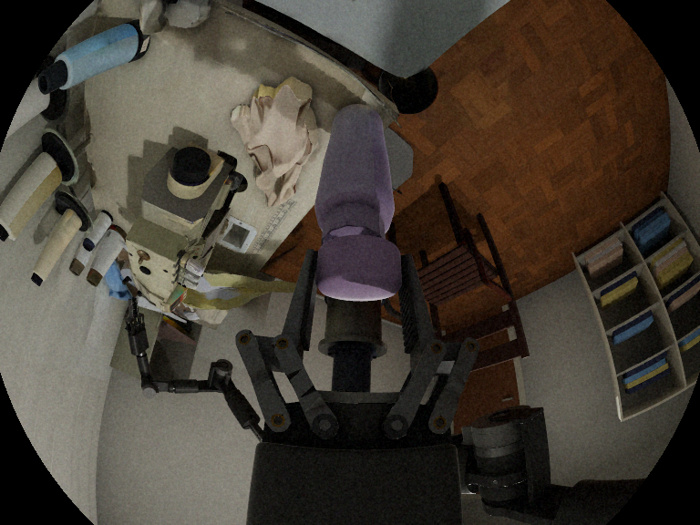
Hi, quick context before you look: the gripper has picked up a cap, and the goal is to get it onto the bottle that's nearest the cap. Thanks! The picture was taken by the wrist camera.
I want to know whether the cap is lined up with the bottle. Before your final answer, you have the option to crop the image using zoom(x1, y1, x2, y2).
zoom(290, 130, 450, 290)
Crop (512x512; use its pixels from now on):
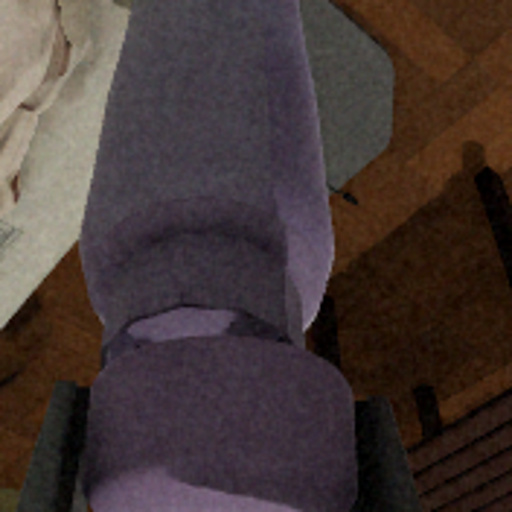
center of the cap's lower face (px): (221, 396)
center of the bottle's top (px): (201, 376)
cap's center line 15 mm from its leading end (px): (220, 463)
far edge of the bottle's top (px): (200, 437)
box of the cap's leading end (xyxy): [91, 333, 351, 443]
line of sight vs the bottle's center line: 50°
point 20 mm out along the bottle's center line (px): (198, 445)
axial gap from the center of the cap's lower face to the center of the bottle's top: 16.0 mm
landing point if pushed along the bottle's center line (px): (222, 340)
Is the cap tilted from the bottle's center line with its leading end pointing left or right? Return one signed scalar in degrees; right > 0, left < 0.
-1
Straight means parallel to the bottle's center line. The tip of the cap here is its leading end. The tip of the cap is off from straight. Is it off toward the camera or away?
toward
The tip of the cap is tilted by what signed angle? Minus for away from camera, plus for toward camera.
+14°
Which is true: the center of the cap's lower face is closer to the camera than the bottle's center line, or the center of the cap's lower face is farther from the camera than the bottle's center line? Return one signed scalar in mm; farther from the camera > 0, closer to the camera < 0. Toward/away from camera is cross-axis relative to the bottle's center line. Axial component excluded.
-12.9
